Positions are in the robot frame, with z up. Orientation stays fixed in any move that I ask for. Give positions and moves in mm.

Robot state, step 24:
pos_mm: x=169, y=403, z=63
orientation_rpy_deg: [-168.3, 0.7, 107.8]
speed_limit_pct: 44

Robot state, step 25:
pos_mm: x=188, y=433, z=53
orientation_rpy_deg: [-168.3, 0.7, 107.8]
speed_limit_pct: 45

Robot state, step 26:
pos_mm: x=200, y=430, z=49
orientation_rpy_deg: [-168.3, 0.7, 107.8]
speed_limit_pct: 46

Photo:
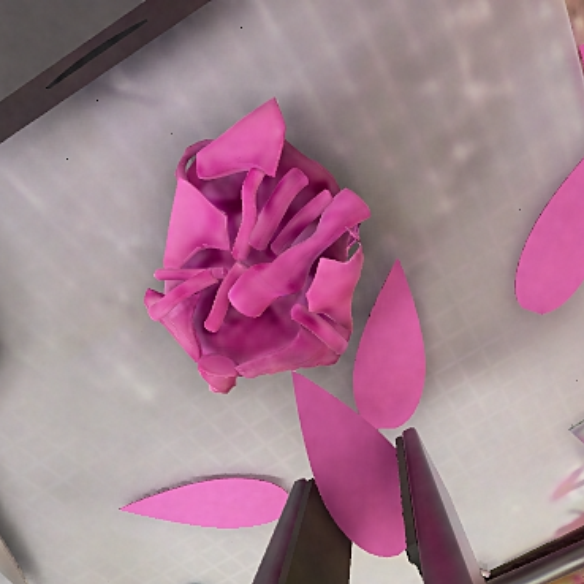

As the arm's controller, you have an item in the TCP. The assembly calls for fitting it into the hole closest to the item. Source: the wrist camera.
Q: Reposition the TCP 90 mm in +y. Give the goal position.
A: x=200, y=520, z=49
